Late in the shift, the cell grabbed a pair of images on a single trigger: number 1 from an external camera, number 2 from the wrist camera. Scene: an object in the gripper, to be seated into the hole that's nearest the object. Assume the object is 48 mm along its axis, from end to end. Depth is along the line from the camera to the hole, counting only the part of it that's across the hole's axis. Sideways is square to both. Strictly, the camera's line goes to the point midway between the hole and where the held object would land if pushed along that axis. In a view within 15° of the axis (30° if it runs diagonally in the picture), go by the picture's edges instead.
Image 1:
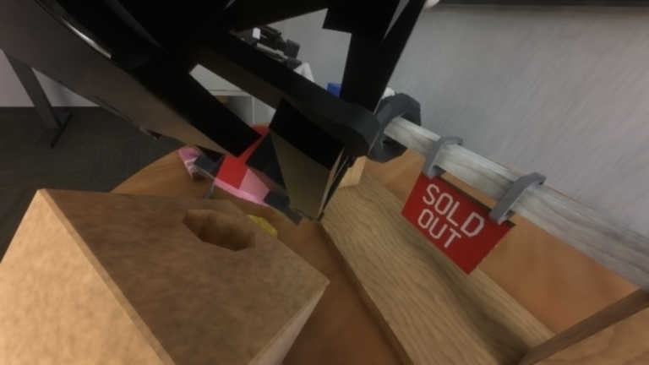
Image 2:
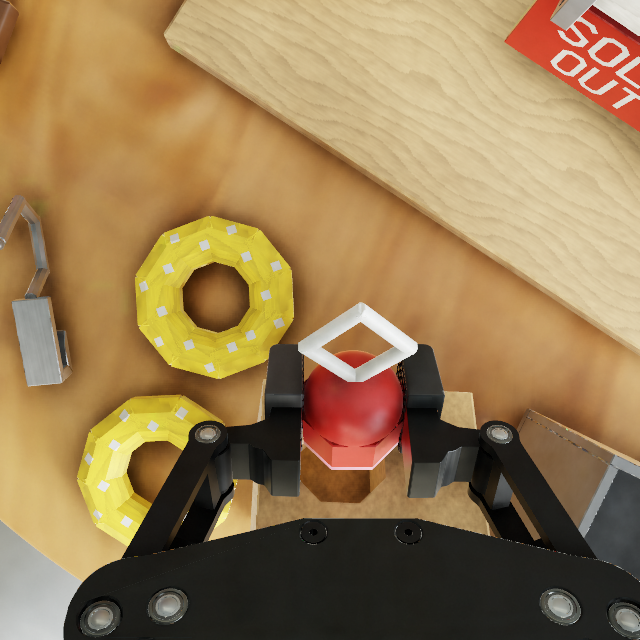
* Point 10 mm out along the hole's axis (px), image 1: (237, 202)
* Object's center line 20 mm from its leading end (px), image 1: (272, 139)
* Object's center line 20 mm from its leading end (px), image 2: (354, 384)
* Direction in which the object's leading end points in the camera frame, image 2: [0.00, 0.56, 0.83]
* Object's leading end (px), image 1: (248, 193)
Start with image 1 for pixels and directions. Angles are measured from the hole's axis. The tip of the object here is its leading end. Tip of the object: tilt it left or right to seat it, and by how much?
Left by 5°
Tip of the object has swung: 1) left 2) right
2
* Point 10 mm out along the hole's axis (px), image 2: (346, 441)
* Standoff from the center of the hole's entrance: 13.6 mm
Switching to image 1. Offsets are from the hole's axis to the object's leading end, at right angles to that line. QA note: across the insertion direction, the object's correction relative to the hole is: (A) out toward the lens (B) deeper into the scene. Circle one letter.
A
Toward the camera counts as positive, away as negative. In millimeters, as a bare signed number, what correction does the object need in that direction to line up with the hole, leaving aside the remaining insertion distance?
1.6
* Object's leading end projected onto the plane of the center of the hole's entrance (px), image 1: (228, 228)
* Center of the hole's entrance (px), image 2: (339, 457)
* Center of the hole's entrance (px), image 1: (222, 228)
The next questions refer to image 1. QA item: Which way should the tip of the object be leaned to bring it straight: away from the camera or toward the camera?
The tip should be leaned 6° away from the camera.
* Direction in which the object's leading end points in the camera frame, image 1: [-0.41, 0.91, -0.02]
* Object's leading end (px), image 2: (350, 426)
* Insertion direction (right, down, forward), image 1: [-0.50, 0.86, 0.05]
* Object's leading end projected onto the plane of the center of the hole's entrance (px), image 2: (341, 448)
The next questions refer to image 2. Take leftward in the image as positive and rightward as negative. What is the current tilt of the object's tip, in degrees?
-8°
